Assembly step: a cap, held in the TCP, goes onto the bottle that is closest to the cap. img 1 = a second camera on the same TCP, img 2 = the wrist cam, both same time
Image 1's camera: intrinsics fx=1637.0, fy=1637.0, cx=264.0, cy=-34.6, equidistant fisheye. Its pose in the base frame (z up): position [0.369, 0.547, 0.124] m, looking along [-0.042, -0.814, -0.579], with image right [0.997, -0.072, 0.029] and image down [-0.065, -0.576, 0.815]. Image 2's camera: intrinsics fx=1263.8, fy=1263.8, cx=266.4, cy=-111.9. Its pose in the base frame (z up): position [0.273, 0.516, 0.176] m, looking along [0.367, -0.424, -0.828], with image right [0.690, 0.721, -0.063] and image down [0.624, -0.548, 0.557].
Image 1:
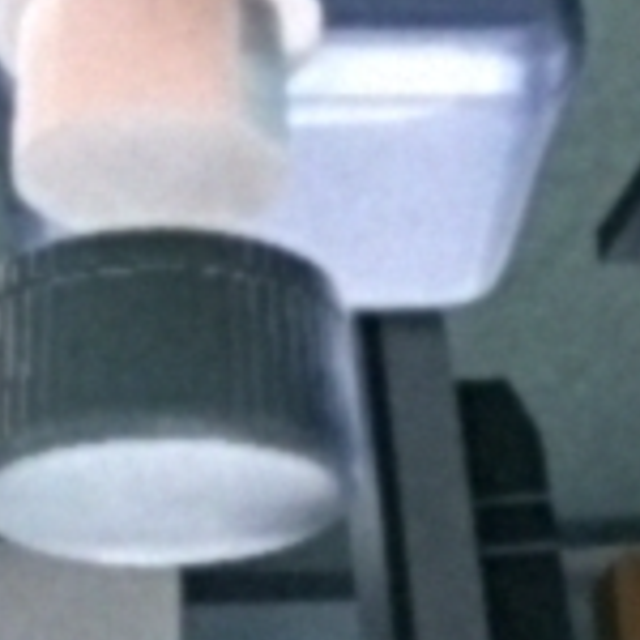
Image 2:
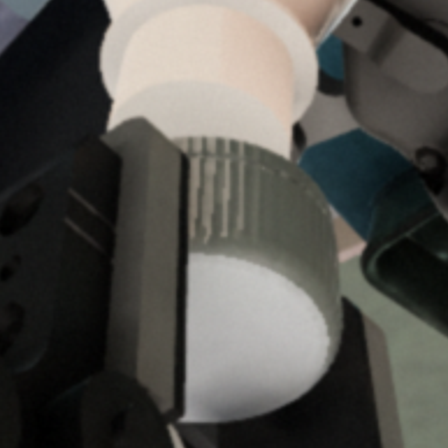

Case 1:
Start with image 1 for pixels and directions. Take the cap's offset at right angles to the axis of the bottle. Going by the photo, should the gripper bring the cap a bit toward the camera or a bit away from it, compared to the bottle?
A bit away from the camera, 3.0 mm.
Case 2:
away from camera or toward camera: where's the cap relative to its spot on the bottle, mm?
toward camera, 3.0 mm
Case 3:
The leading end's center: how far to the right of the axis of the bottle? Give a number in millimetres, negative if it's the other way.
0.4
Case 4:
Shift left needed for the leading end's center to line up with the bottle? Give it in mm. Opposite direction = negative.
0.4
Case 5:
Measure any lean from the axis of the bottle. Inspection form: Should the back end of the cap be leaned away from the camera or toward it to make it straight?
The back end should be leaned 3.1° away from the camera.
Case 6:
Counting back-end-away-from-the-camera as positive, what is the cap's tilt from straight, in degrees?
-3.1 degrees
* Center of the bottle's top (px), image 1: [151, 179]
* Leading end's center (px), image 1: [156, 317]
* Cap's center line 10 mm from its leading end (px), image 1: [158, 426]
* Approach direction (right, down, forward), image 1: [-0.03, -0.81, 0.58]
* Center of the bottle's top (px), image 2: [197, 149]
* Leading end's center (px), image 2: [205, 228]
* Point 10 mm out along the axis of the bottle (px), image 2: [189, 205]
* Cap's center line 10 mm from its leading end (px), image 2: [201, 292]
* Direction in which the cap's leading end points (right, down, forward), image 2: [0.01, -0.54, 0.84]
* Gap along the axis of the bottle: 14.8 mm
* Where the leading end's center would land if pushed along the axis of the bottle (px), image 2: [217, 143]
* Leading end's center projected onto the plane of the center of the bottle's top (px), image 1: [156, 164]
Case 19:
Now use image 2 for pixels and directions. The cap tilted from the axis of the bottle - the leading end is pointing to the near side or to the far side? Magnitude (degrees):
1.5 degrees to the far side
